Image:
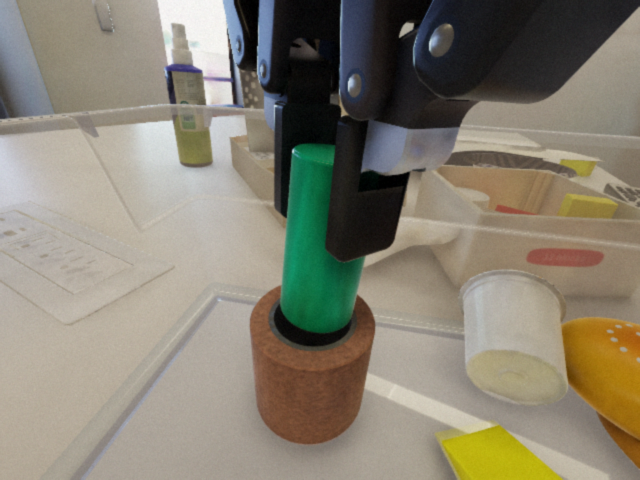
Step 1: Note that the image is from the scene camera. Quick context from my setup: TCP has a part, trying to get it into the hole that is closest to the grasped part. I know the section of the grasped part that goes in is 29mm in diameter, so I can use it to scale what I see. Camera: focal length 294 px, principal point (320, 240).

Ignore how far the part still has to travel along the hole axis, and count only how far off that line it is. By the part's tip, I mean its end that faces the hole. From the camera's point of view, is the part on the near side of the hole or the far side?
The far side.
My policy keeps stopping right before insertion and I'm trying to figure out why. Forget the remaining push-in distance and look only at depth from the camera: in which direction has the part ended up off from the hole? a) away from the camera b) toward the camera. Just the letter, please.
a
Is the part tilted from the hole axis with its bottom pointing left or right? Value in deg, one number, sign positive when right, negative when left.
-5
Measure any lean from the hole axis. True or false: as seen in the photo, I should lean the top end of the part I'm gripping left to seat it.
True
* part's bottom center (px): (316, 307)
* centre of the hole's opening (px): (313, 315)
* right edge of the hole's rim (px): (351, 317)
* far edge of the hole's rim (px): (314, 291)
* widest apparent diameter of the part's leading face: 73 px
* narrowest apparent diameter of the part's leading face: 48 px
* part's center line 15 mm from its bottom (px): (321, 275)
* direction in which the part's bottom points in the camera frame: [-0.14, 0.88, 0.46]
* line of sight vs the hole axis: 47°
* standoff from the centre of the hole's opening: 2.9 mm
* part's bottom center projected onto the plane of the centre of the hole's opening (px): (315, 312)
